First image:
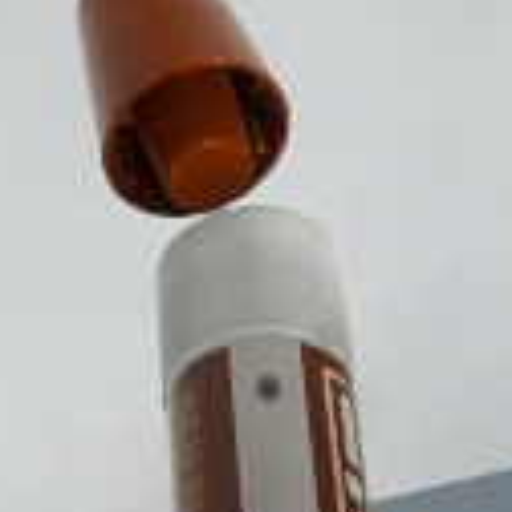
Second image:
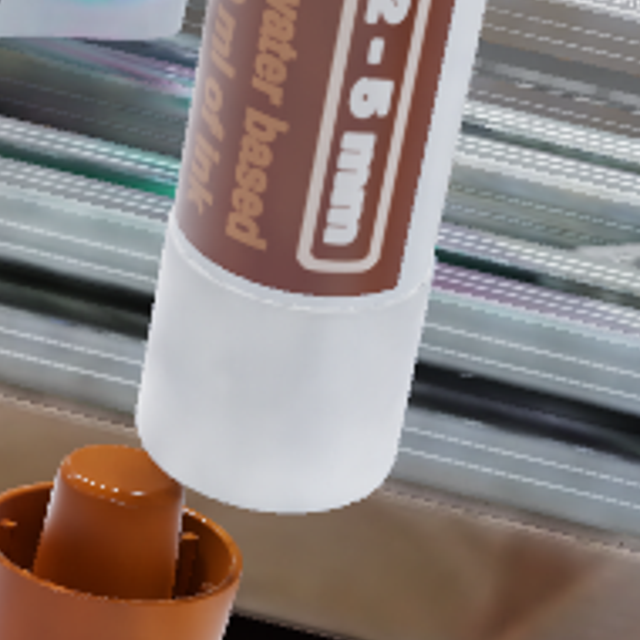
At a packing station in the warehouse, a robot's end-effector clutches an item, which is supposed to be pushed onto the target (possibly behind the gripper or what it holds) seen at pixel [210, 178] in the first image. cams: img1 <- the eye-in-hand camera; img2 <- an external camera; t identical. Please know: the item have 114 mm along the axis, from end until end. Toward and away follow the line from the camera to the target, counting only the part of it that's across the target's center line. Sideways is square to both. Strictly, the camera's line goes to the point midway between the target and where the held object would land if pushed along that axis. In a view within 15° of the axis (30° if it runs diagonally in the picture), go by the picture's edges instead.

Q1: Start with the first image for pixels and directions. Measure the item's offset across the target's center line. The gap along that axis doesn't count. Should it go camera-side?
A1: Yes.
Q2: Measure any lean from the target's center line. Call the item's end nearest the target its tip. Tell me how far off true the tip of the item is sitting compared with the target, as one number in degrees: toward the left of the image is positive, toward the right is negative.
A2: -11°
